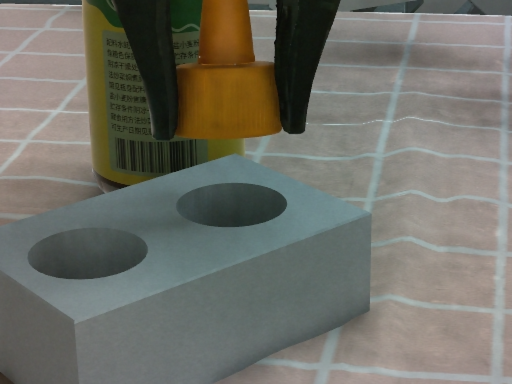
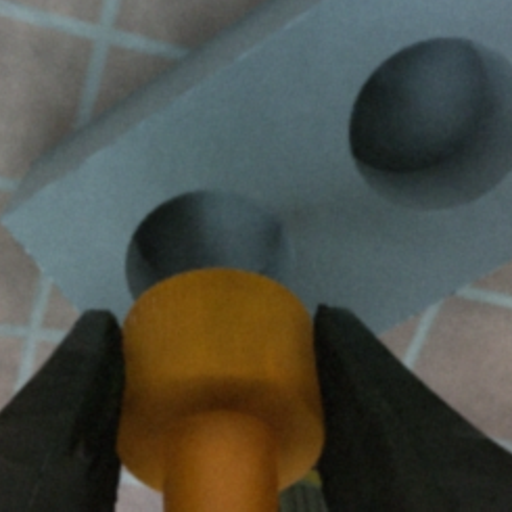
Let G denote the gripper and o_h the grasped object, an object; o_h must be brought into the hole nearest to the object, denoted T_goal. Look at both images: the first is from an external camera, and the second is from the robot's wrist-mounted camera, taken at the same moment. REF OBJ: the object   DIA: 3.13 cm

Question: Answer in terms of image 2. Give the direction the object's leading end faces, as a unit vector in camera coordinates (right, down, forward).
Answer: [0.00, -0.52, 0.85]
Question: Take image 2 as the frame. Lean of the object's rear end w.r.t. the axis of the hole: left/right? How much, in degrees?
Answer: Left, 1.1°
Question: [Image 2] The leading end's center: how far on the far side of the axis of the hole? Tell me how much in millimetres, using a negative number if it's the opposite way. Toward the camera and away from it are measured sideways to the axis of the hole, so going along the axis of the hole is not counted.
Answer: 1
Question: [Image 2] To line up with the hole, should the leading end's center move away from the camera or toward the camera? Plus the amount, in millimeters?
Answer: Toward, 1 mm
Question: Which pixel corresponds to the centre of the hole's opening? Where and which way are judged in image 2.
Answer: (210, 268)
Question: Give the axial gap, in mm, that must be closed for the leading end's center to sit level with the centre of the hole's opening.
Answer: 22 mm
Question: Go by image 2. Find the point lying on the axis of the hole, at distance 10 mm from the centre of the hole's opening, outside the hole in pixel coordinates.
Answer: (211, 295)
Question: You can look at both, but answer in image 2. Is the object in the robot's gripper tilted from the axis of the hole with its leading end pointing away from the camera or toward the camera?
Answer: Toward
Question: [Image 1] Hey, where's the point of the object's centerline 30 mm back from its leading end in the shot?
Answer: (224, 27)
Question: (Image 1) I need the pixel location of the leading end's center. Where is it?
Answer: (227, 132)
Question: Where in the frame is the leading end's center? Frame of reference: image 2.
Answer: (217, 338)
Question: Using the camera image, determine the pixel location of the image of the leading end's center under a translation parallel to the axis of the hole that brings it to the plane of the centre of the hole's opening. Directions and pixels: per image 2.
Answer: (213, 271)
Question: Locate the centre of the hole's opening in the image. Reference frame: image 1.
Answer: (231, 204)
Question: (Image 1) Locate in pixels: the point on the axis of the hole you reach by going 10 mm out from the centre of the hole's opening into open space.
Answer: (230, 172)
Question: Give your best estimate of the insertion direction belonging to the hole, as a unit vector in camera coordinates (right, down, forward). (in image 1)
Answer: [0.02, 0.92, 0.39]
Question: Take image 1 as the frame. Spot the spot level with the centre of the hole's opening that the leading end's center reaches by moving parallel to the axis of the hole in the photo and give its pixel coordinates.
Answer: (229, 203)
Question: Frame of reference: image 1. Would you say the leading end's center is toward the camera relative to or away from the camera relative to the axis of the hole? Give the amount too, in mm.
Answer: Away, 1 mm
